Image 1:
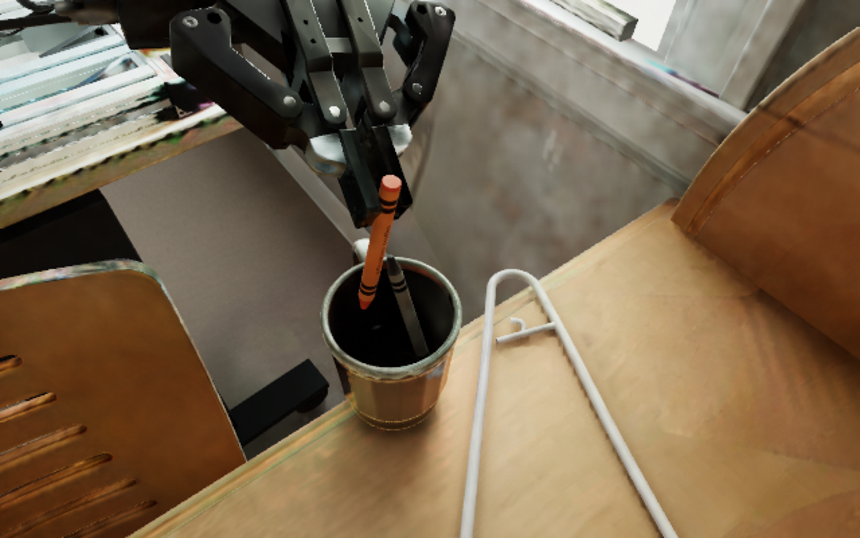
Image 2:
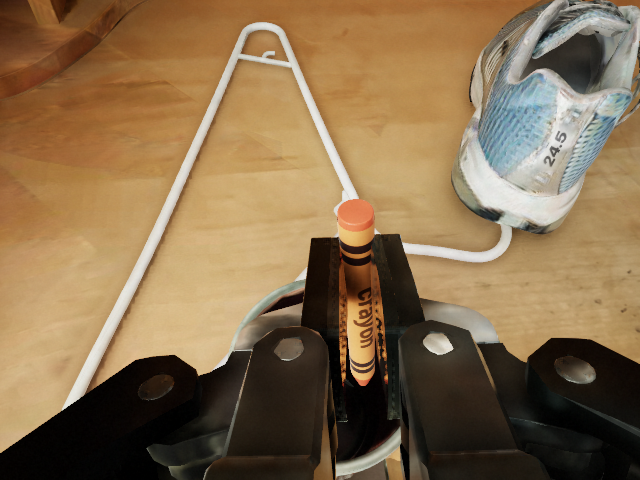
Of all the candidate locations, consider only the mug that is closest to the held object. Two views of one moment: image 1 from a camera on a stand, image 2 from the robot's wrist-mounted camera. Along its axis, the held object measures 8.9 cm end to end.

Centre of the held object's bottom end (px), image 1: [363, 307]
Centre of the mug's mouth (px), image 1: [391, 309]
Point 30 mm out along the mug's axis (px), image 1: [390, 274]
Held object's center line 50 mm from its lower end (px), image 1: [377, 245]
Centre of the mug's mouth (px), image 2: [328, 363]
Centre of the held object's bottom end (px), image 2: [363, 382]
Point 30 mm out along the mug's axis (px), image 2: [336, 329]
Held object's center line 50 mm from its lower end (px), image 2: [360, 308]
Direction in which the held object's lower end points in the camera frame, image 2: [0.09, 0.64, 0.76]
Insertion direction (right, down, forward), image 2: [-0.07, 0.57, 0.82]
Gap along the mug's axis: 1.0 mm
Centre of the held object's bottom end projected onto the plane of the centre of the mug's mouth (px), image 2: [362, 383]
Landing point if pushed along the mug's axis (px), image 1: [363, 308]
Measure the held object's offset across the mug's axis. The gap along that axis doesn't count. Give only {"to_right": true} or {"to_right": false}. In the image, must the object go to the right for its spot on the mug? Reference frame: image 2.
{"to_right": false}
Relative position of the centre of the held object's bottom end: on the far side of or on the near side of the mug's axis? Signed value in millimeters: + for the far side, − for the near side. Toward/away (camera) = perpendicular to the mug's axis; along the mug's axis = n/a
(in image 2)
-2.5
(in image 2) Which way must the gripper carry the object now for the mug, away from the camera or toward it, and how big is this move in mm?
Away from the camera, 2.5 mm.
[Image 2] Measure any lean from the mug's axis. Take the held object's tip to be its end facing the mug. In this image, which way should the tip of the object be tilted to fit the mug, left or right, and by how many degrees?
Left, 10 degrees
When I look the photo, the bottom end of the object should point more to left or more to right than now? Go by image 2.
left
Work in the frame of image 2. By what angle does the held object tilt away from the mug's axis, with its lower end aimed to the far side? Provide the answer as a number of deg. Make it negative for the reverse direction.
-2
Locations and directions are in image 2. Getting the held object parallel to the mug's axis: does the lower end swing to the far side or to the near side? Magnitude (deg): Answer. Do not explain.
Far side, 2 degrees
